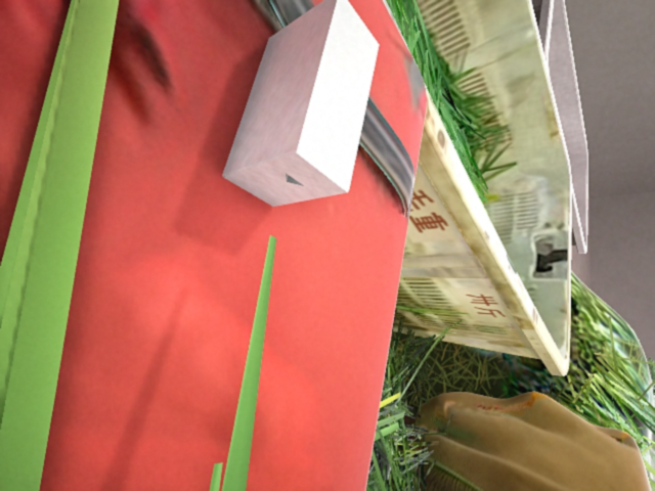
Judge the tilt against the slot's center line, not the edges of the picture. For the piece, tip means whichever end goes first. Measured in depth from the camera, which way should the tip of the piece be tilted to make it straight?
Toward the camera
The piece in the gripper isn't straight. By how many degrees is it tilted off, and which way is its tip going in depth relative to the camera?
6.2°, tip away from the camera
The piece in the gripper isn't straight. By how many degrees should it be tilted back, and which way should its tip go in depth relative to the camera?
6.2°, tip toward the camera
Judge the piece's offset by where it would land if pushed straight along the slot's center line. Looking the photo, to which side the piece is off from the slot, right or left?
Left
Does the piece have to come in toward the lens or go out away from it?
out
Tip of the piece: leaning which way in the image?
Left
